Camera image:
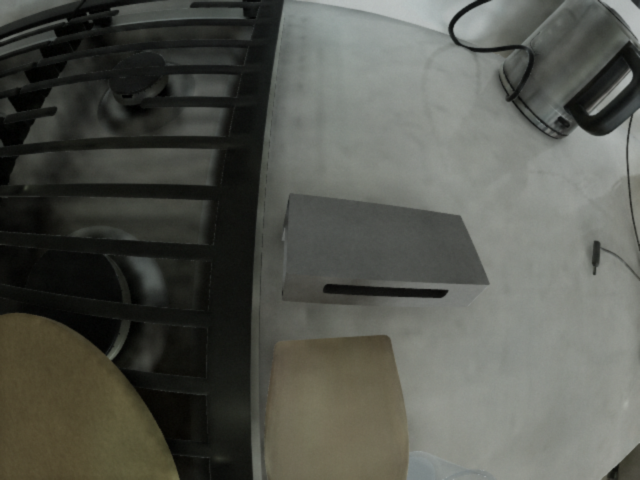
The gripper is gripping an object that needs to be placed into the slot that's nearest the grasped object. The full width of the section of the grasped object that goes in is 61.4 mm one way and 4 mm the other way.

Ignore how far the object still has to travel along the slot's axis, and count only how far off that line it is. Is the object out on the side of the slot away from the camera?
Yes
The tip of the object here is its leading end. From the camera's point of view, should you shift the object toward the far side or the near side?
The near side
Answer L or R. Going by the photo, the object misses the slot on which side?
L
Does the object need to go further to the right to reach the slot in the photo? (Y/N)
Y
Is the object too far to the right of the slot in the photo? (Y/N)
N
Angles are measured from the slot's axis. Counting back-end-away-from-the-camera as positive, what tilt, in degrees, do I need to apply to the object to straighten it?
12.1 degrees
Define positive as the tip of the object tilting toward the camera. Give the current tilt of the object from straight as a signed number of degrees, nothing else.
-12.1
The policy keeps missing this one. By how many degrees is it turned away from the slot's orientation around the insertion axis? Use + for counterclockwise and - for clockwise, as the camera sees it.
14.6°
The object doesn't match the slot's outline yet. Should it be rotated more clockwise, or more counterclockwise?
It should be rotated more clockwise.
